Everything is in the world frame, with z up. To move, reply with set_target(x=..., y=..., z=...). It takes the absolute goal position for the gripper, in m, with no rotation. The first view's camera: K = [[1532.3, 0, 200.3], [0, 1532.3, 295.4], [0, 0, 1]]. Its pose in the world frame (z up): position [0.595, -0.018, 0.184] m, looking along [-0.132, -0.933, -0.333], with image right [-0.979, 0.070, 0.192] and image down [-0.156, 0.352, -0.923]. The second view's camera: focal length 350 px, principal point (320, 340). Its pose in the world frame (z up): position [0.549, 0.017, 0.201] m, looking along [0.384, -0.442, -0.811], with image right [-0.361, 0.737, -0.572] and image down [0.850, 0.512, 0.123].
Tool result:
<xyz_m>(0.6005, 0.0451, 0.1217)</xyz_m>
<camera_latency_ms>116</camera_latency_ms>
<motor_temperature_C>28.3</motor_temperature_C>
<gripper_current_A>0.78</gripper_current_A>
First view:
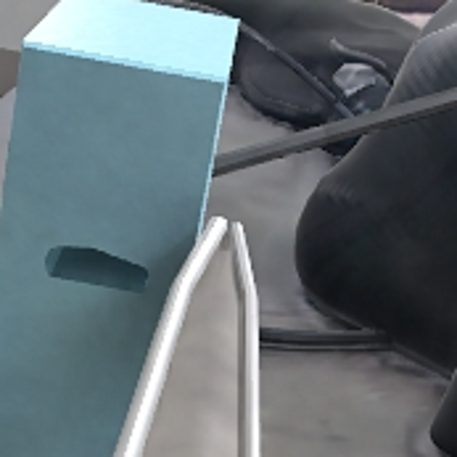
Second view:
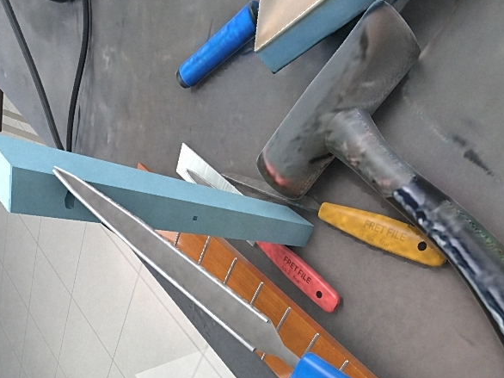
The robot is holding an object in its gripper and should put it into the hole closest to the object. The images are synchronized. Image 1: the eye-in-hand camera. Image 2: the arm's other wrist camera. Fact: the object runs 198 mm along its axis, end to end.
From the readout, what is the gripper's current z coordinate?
0.1217
